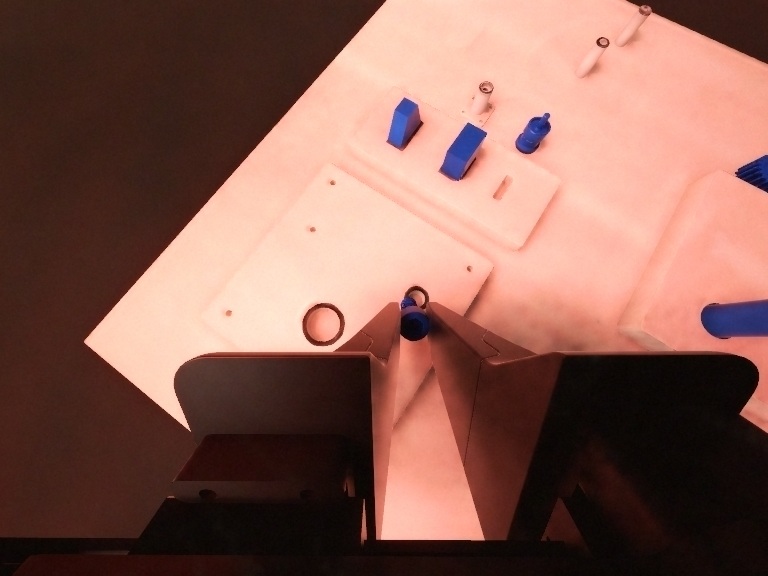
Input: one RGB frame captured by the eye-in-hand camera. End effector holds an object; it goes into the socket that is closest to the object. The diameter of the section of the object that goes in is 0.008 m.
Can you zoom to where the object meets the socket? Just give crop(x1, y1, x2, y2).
crop(370, 240, 470, 340)
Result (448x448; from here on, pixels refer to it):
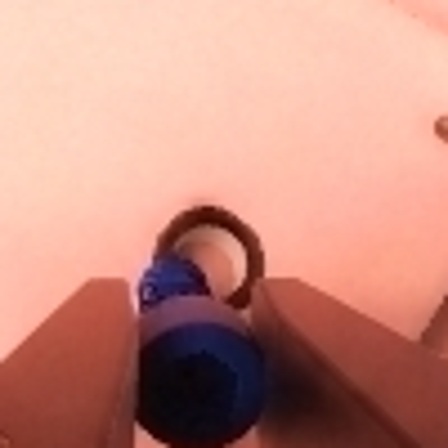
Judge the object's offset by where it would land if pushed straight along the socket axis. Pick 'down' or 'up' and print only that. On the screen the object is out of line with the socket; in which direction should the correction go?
up
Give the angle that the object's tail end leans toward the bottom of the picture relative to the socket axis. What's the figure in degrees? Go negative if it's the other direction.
26
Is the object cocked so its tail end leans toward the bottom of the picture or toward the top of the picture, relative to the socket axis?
down
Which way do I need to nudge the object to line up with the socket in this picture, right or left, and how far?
Right, 4.6 mm
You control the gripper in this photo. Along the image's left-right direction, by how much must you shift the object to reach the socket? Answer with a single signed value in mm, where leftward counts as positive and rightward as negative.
-4.6 mm
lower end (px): [172, 290]
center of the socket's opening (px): [208, 262]
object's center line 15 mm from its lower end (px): [185, 338]
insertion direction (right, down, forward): [0.01, 0.20, 0.98]
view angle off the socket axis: 11°
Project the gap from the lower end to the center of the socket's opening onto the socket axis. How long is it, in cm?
Unclear from nearly end-on: probably 0.00 to 0.70 cm. A look from the side would settle it.
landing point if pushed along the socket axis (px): [169, 295]
